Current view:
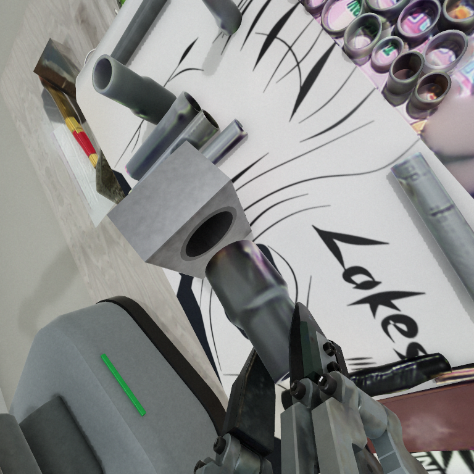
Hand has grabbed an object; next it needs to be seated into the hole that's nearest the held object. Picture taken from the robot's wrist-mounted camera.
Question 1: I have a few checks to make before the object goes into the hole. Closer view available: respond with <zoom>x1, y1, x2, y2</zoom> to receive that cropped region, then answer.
<zoom>130, 160, 330, 360</zoom>
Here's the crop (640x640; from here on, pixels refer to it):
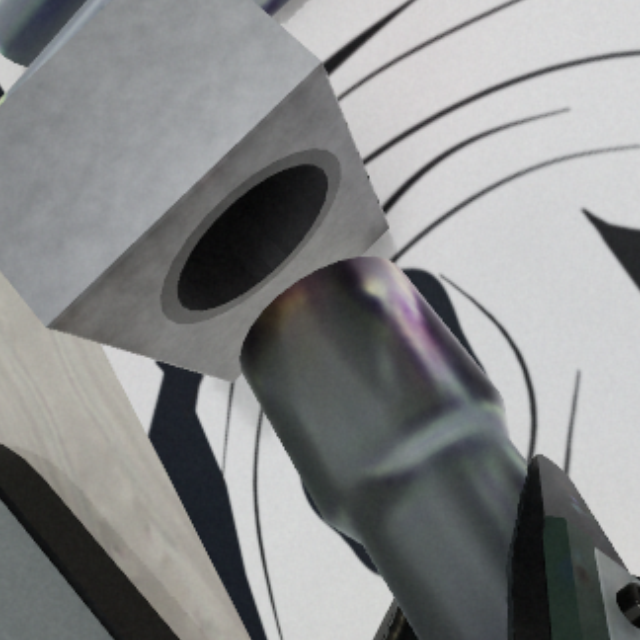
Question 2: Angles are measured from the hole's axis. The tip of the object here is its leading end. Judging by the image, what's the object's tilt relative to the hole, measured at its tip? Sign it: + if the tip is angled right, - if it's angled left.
8°
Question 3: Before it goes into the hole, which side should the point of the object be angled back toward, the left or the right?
It should be angled back toward the left.
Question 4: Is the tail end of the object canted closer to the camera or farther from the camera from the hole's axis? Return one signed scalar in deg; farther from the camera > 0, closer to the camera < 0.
-17
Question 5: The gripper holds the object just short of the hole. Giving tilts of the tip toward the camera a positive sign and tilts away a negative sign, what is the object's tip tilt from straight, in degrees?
-17°
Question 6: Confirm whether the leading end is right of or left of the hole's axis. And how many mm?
Left, 2 mm
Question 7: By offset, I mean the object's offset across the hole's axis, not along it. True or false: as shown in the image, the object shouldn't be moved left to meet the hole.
True
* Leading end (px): (326, 327)
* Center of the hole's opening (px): (256, 240)
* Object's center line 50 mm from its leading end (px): (452, 514)
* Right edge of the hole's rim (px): (326, 173)
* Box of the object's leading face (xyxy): [239, 256, 405, 391]
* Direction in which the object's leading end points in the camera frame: [-0.49, -0.65, 0.58]
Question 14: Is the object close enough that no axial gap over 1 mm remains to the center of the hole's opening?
No
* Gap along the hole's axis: 28 mm
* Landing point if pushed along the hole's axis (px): (248, 246)
